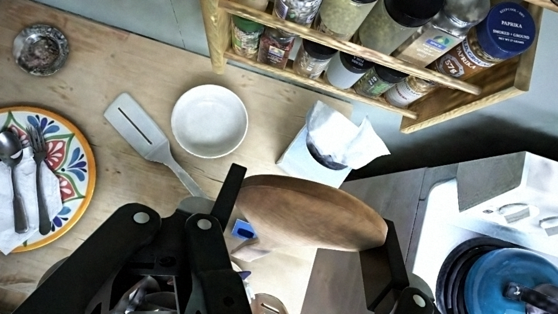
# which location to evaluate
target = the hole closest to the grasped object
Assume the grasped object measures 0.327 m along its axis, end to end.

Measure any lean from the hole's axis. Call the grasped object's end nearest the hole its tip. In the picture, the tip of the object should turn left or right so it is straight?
right
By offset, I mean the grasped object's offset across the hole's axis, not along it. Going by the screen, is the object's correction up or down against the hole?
The correction is up on the screen.
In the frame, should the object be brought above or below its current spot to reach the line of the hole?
Above
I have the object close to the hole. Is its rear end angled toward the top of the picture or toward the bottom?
Top
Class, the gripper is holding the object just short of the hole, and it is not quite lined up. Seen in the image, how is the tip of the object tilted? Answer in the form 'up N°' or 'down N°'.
down 12°
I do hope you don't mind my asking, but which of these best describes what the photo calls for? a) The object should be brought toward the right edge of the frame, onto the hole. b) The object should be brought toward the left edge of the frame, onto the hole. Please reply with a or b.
a
